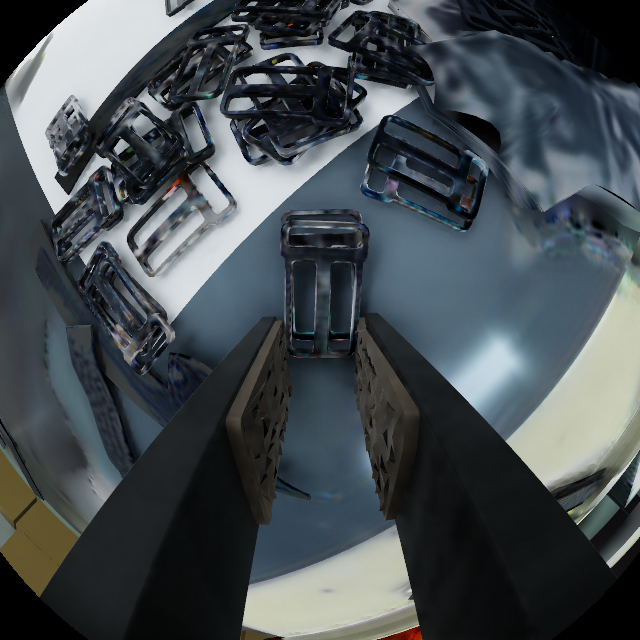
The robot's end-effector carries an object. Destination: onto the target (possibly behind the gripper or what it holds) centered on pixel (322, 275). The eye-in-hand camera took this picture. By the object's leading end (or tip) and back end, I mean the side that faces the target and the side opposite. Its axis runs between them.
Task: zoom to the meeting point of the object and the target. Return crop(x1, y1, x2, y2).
crop(190, 140, 470, 420)
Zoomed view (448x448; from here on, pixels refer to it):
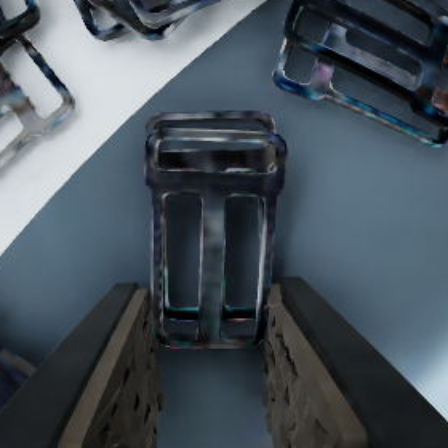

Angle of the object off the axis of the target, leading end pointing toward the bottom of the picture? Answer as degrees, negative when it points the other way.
-5

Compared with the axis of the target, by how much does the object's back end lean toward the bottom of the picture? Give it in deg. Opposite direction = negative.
+5

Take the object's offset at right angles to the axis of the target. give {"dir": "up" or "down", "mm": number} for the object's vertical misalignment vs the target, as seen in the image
{"dir": "down", "mm": 4.0}

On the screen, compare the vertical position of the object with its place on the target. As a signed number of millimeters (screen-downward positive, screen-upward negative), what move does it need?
-4.0 mm

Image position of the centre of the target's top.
[212, 216]

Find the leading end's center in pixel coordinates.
[212, 242]

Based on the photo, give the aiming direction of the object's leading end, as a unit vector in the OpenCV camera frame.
[-0.01, -0.28, 0.96]

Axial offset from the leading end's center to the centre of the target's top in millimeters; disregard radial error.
Can't tell exactly when looking along the axis: probably 0 to 5 mm. A side view would help.

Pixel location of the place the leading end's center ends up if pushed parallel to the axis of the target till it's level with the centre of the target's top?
[212, 240]

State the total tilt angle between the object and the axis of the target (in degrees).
5 degrees
